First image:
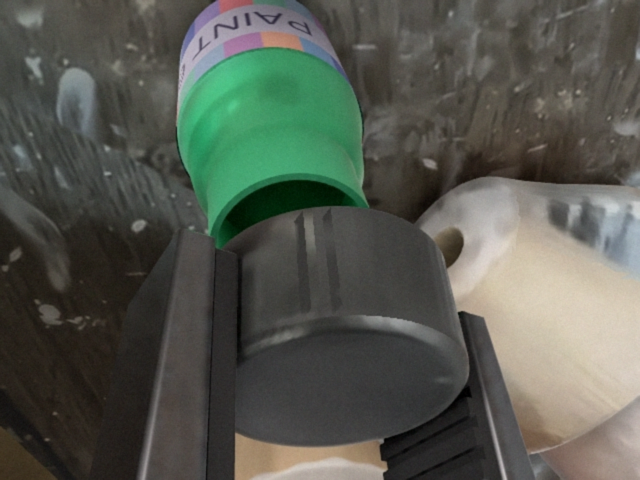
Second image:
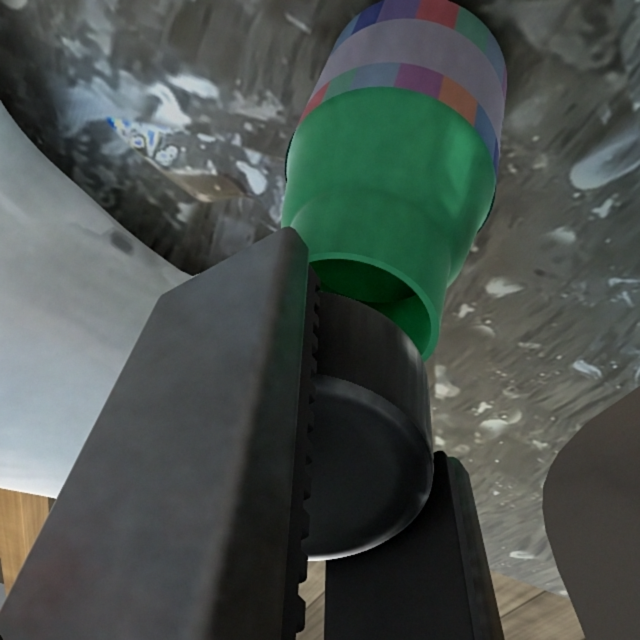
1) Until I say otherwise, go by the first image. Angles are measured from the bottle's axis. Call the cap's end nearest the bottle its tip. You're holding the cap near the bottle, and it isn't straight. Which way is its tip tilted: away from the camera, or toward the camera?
toward
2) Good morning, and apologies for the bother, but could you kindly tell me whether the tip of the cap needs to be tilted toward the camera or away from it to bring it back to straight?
Away
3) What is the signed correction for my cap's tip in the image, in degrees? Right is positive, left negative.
-6°
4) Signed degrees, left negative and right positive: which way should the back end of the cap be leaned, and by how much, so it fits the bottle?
+6°
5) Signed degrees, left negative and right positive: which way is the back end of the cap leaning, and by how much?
-6°
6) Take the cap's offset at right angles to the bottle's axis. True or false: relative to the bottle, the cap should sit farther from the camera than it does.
True
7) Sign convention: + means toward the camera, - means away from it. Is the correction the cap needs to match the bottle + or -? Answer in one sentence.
The correction is -.
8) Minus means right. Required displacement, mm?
3 mm
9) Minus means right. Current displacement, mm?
-3 mm
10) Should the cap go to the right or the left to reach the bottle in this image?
The left
